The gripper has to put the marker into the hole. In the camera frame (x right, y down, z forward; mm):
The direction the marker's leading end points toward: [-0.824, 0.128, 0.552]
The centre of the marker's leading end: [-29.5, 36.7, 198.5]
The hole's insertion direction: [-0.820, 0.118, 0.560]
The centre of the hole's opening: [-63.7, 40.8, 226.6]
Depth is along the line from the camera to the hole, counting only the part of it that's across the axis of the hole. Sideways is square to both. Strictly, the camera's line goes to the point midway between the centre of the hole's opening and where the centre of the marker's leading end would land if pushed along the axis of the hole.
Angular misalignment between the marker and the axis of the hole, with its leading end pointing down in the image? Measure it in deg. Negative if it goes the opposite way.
+1
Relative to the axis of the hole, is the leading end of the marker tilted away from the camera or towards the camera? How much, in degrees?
0 degrees
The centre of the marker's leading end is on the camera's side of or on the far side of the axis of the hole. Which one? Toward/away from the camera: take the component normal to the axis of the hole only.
camera's side
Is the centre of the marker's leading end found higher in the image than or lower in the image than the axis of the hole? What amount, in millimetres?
lower, 2 mm
